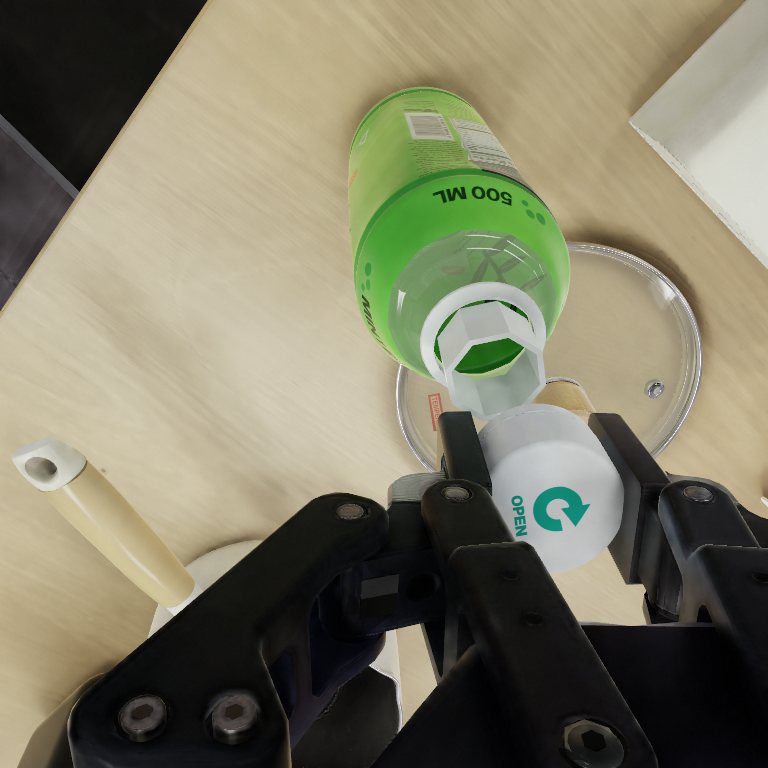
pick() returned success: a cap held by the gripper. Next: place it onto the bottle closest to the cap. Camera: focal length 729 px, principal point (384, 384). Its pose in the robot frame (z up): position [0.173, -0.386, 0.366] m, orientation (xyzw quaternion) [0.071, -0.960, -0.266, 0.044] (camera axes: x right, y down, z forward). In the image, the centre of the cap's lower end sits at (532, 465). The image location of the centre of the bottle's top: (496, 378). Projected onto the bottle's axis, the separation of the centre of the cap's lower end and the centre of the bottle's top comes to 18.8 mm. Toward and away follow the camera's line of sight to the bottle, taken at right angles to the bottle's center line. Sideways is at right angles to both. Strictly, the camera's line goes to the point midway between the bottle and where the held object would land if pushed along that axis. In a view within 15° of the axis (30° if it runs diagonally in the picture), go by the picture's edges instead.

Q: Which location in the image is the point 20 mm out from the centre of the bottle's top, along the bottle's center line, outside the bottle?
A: (513, 426)

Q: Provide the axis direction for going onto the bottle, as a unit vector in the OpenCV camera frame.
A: [-0.05, -0.52, 0.85]

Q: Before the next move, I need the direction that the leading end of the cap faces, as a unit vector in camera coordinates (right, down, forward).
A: [0.01, -0.32, 0.95]

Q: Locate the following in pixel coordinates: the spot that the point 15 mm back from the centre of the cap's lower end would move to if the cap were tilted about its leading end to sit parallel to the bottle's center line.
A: (549, 510)

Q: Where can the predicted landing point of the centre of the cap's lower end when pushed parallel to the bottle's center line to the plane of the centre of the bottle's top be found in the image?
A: (515, 418)

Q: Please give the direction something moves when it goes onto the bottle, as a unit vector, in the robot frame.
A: [0.00, 0.00, -1.00]

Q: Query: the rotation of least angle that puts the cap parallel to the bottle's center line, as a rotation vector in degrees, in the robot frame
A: [-12, -5, 0]

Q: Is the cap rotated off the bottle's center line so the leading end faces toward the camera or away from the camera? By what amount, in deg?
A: 13.0° away

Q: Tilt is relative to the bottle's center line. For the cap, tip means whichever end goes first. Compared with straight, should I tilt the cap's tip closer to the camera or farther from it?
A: Closer to the camera.

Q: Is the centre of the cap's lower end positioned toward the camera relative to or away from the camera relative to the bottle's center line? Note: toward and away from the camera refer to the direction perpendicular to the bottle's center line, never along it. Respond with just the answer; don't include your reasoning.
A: Away

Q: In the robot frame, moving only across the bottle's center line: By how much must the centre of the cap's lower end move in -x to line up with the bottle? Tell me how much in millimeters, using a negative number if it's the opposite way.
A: -7.5

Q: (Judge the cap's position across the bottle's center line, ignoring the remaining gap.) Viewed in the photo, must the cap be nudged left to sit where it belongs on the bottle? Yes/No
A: Yes

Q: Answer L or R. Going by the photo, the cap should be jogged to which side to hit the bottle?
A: L

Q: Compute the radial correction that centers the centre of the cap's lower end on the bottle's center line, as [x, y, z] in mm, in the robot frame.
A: [7.5, -10.5, 0.0]
